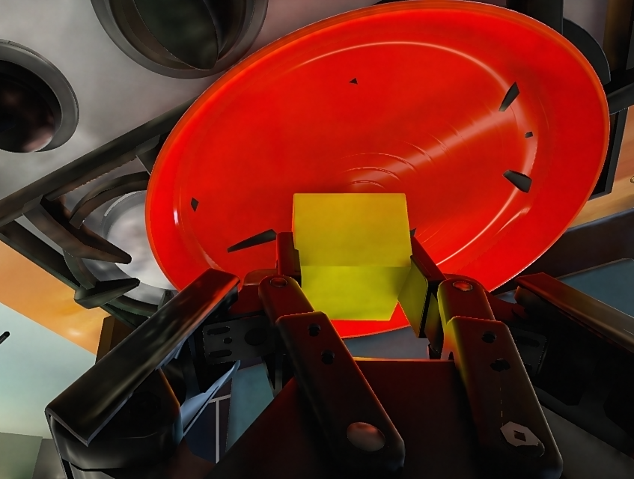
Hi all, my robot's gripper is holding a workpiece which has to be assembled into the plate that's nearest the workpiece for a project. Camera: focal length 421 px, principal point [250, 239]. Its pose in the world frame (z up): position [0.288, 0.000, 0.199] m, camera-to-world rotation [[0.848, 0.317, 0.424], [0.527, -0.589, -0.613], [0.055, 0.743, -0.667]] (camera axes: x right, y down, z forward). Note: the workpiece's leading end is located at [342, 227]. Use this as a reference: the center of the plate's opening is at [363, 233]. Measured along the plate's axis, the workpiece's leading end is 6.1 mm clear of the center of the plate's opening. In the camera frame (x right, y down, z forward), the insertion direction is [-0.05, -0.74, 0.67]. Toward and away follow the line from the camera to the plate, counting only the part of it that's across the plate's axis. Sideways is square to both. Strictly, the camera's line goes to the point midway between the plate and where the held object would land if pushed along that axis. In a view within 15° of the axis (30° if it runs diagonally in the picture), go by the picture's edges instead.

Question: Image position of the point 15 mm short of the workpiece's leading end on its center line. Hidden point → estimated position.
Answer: [346, 258]

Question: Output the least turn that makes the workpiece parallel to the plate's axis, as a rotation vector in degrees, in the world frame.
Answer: [-6, 3, 0]

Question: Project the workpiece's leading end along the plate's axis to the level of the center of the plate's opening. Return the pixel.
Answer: [339, 216]

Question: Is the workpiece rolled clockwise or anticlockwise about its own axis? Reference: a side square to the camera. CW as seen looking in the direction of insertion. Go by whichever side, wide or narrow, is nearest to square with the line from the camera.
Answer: Clockwise

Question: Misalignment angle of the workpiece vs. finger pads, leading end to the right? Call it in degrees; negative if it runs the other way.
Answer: 0

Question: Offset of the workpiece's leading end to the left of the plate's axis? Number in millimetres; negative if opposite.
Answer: 7.6

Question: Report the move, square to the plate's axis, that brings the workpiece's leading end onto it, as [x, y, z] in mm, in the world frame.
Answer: [16.0, -2.5, 0.0]

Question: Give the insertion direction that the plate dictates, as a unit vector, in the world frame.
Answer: [0.00, 0.00, -1.00]

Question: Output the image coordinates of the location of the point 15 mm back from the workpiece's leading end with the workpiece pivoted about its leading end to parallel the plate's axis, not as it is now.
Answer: [350, 256]

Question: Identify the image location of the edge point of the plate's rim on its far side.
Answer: [389, 328]

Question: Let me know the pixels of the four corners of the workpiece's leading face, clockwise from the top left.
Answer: [293, 193], [405, 192], [383, 256], [290, 256]

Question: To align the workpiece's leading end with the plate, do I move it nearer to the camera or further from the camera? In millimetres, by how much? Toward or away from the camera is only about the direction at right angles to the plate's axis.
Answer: 14.2 mm further

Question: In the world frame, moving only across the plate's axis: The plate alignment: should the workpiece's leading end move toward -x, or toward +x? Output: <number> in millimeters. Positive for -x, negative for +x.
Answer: -16.0

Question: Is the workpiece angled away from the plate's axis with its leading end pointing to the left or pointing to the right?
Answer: Right
